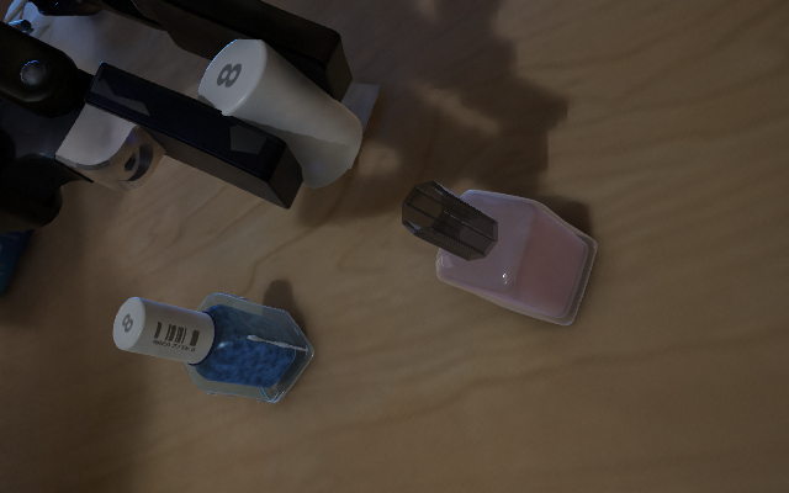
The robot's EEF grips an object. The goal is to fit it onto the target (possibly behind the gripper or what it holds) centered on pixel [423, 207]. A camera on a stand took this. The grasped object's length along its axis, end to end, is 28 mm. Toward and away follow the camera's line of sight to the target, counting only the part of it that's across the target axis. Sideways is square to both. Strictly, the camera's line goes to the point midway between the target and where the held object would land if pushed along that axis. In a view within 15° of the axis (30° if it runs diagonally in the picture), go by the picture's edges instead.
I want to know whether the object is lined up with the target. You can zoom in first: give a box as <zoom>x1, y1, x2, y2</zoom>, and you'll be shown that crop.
<zoom>150, 10, 470, 330</zoom>
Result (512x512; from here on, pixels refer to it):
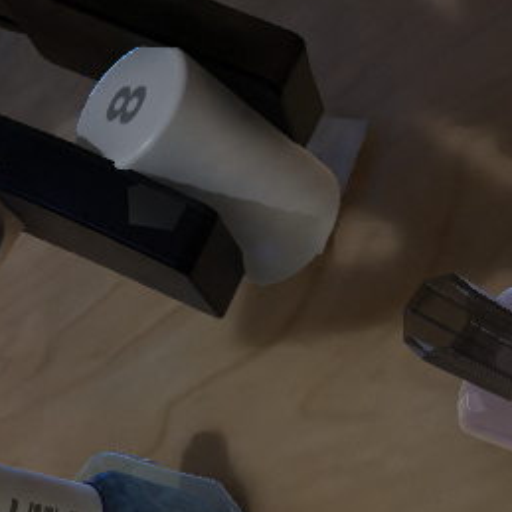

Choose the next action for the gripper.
Swing the object's tail end 6° down in the image, pivoting on its leading end. Move the object 1.2 mm down in the image and 4.4 mm toward the camera. Then push it straight on.
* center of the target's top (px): [437, 316]
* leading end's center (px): [285, 223]
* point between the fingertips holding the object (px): [258, 181]
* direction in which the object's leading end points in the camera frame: [0.57, 0.38, 0.73]
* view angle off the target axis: 41°
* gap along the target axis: 29.6 mm
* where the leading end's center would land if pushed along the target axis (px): [422, 298]
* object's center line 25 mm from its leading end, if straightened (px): [132, 139]
